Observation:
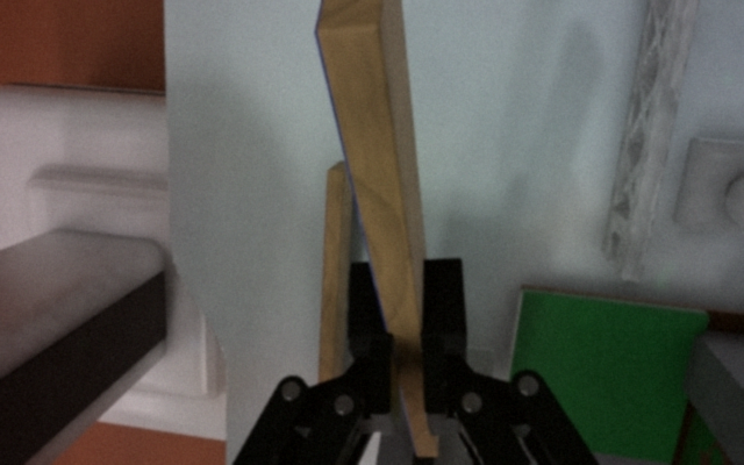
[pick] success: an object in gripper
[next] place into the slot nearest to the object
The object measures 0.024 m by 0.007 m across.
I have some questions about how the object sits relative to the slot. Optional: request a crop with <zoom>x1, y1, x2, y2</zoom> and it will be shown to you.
<zoom>280, 175, 570, 465</zoom>
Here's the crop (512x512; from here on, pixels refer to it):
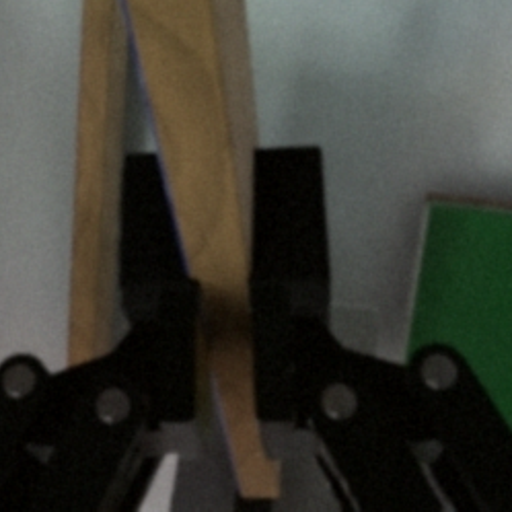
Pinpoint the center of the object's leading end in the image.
[261, 428]
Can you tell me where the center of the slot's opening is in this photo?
[258, 451]
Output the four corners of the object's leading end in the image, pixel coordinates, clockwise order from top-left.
[243, 364], [281, 365], [280, 499], [239, 497]
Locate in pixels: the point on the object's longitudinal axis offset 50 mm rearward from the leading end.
[242, 308]
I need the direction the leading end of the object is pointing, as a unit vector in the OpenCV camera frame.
[0.13, 0.59, 0.80]
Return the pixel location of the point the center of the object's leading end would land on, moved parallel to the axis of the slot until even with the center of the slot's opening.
[258, 451]
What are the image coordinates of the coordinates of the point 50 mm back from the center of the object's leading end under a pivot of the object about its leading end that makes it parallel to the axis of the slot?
[278, 282]
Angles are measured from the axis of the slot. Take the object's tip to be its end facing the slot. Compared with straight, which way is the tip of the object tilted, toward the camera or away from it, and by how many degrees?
Away from the camera, 5°
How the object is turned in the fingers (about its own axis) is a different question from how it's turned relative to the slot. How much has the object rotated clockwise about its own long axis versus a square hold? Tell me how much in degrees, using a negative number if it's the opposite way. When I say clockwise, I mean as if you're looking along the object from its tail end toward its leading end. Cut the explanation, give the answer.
3
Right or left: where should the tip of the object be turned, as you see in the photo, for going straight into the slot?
left
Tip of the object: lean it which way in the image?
Left
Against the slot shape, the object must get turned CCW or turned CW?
CW
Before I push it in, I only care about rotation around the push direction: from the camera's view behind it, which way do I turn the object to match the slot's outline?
Clockwise
